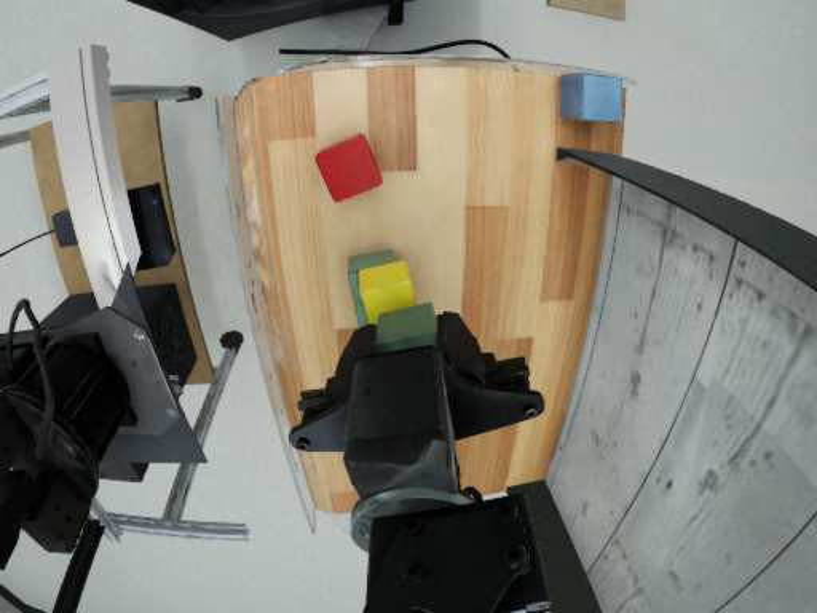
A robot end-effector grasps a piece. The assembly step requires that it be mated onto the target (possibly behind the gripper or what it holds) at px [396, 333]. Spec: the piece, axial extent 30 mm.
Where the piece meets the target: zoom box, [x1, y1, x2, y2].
[320, 170, 560, 410]
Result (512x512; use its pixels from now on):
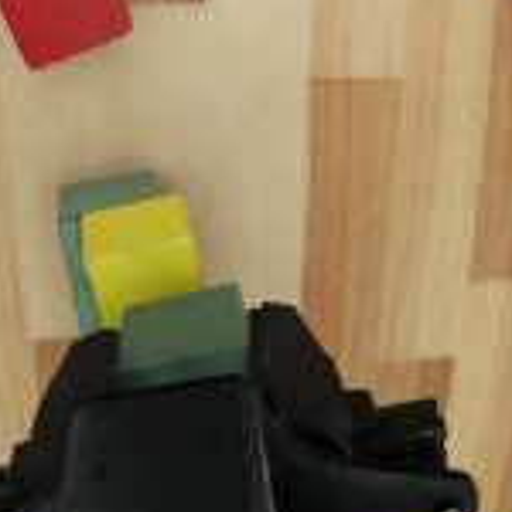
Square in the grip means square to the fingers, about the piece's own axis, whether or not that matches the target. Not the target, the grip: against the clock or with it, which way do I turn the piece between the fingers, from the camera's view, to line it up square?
with
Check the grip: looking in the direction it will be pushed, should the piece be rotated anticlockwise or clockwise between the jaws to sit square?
It should be rotated clockwise between the jaws.
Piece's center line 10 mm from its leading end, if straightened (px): [199, 364]
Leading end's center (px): [194, 342]
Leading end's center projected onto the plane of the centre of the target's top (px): [190, 326]
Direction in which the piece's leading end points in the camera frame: [-0.01, -0.47, 0.88]
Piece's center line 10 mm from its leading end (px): [194, 364]
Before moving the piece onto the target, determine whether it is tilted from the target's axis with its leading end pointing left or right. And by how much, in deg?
6° right
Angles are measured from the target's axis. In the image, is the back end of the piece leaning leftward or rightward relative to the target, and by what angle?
Leftward, 6°
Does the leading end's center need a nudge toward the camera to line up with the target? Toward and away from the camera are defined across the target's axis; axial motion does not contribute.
No
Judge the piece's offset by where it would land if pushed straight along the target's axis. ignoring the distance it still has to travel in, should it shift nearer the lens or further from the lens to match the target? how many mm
further from the lens, 5 mm
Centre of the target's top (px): [163, 348]
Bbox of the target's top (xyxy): [81, 233, 234, 447]
